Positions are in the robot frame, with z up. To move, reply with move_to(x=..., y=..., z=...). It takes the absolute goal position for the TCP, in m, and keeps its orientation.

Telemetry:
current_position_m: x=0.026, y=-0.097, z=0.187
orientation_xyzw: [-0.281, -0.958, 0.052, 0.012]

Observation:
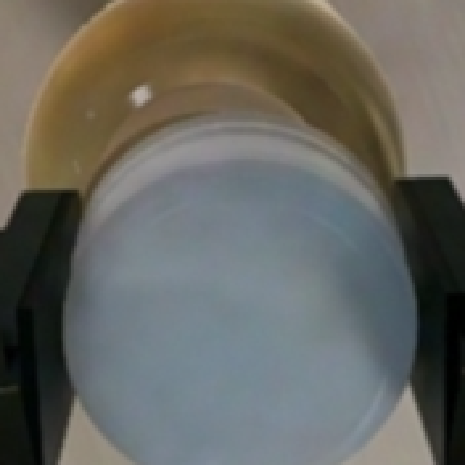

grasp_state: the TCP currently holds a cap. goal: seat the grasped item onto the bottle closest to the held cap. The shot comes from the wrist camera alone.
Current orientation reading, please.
[-0.281, -0.958, 0.052, 0.012]

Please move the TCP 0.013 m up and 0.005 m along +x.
move_to(x=0.031, y=-0.097, z=0.200)
